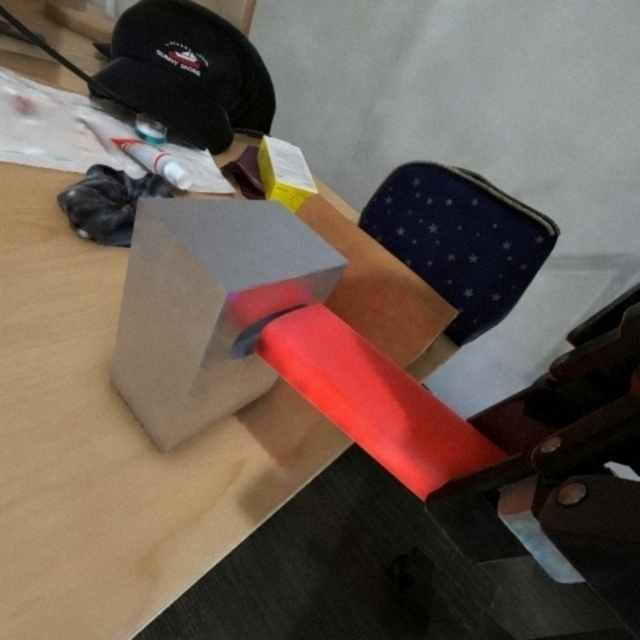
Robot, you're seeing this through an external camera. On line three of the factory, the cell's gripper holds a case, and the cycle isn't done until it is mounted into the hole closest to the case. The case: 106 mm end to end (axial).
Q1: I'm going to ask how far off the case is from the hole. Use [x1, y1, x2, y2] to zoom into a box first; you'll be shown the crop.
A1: [170, 160, 530, 520]
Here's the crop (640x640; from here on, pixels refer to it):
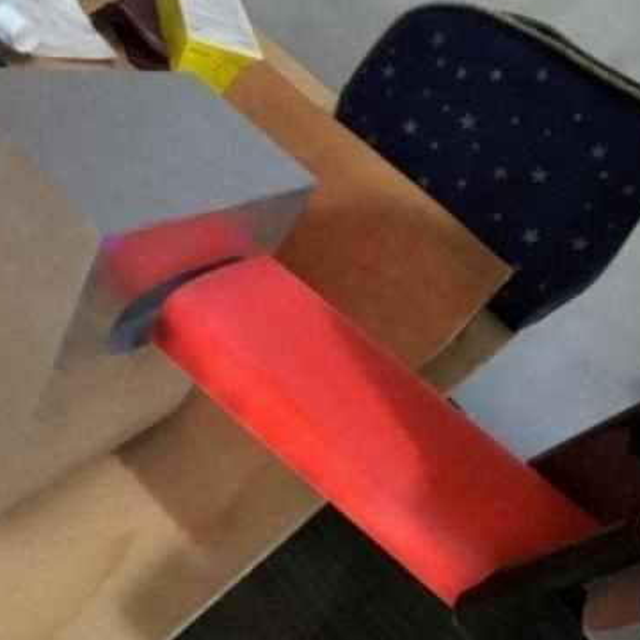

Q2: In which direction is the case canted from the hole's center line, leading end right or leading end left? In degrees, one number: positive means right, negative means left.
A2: -5

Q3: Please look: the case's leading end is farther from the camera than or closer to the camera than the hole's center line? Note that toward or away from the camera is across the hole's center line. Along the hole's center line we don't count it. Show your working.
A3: Leading end at (217, 297), hole at (184, 302)
Gap along the axis ≈ 4.2 mm
Pushed straight in, it lands at (206, 285)
Its miss has a component of 3.3 px farther from the camera
Scale that way ≈ 1.45 px/mm
Offset = 3.3 / 1.45 = 2.3 mm
Final answer: farther

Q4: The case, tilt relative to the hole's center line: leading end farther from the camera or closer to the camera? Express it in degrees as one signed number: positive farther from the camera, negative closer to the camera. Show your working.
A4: If it were straight, the case would be seen about 71° from end-on
It's seen about 66° from end-on
Its rear end leans 71 - 66 = 5° closer to the camera, so its leading end points farther from the camera
Final answer: +5

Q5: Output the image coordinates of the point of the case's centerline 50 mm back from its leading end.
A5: (382, 435)

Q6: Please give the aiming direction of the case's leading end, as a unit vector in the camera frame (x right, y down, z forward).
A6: [-0.73, -0.58, 0.36]

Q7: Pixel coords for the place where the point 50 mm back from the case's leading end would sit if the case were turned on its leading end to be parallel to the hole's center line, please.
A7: (369, 450)

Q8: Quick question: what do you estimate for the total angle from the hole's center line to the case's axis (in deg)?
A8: 7 degrees
